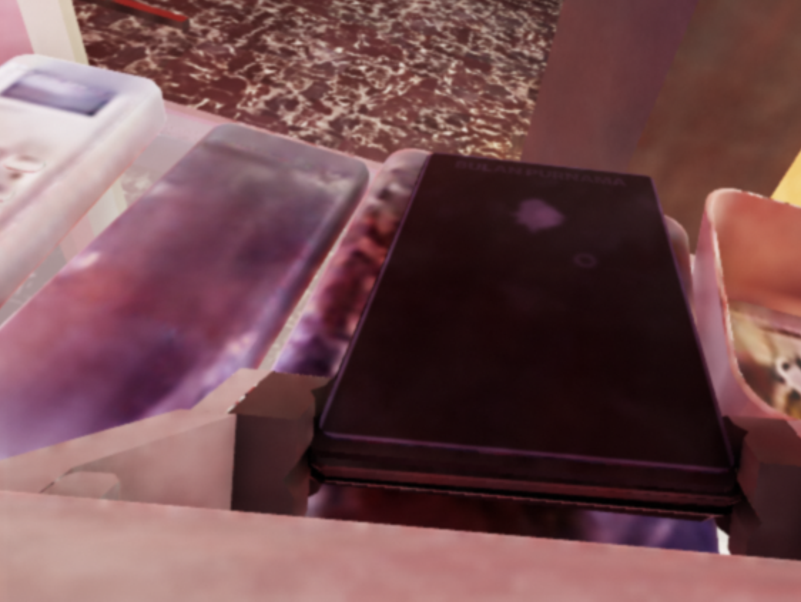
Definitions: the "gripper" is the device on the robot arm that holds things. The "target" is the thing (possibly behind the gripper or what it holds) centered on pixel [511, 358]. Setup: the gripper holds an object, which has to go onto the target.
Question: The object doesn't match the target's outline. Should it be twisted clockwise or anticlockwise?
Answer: clockwise
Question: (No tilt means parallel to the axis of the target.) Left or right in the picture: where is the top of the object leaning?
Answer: Left
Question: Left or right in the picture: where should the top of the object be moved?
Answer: Right
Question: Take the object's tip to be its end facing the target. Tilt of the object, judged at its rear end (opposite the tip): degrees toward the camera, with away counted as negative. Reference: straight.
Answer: -8.7°
